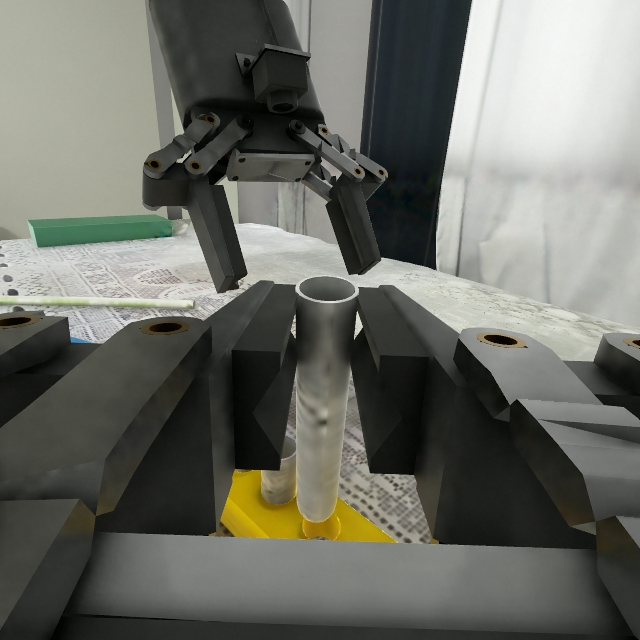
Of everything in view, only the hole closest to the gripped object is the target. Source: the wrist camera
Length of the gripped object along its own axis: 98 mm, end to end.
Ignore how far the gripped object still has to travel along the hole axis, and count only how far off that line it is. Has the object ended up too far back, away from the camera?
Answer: No

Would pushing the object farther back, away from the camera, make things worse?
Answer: No

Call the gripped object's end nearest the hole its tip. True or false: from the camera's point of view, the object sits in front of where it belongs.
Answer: True

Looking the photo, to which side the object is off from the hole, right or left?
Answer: Left

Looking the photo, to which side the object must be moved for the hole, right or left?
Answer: Right

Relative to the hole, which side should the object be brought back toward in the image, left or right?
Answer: Right

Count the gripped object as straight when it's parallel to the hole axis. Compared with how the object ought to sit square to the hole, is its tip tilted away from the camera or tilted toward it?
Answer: Away from the camera

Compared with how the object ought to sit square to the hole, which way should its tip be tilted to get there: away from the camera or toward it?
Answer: Toward it

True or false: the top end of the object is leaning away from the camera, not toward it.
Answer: False
